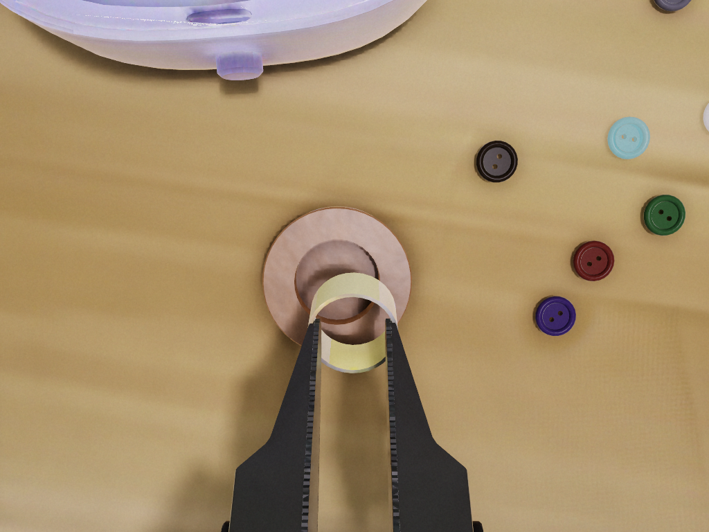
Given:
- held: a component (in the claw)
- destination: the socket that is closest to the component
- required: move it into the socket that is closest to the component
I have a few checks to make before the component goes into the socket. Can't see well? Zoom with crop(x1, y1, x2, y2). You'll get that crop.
crop(270, 200, 480, 410)
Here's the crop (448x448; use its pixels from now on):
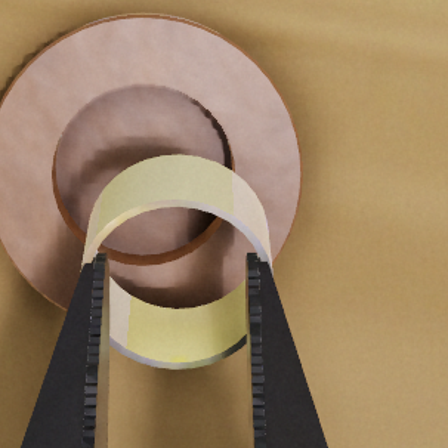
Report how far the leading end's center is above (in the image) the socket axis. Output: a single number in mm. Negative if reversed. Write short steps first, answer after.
Leading end at [178, 237], socket at [143, 175]
Gap along the axis ≈ 17.0 mm
Pushed straight in, it lands at [175, 210]
Its miss has a component of 35.1 px down in the image
Scale that way ≈ 8.14 px/mm
Offset = 35.1 / 8.14 = 4.3 mm
Answer: -4.3
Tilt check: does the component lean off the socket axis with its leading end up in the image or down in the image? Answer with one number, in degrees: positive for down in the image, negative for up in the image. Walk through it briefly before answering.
Leading end at [178, 237]
10 mm back along its center line: [176, 282]
If it were straight, that would be at [180, 255]
The difference has a component of 27.7 px down in the image
At about 9.71 px/mm, that's 27.7 / 9.71 = 2.9 mm
Its rear end leans asin(2.9 / 10) = 17° that way, so its leading end points up in the image
Answer: -17
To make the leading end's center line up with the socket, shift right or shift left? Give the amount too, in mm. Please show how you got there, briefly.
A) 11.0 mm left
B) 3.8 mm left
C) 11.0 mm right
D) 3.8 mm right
Leading end at [178, 237], socket at [143, 175]
Gap along the axis ≈ 17.0 mm
Pushed straight in, it lands at [175, 210]
Its miss has a component of 31.5 px right
Scale that way ≈ 8.24 px/mm
Offset = 31.5 / 8.24 = 3.8 mm
Answer: B
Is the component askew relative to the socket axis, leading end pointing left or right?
Right
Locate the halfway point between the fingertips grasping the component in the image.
[176, 250]
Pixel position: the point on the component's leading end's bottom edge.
[178, 315]
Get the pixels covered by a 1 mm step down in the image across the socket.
8.2
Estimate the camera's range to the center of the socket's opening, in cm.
15.7 cm
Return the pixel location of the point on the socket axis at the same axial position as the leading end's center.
[142, 197]
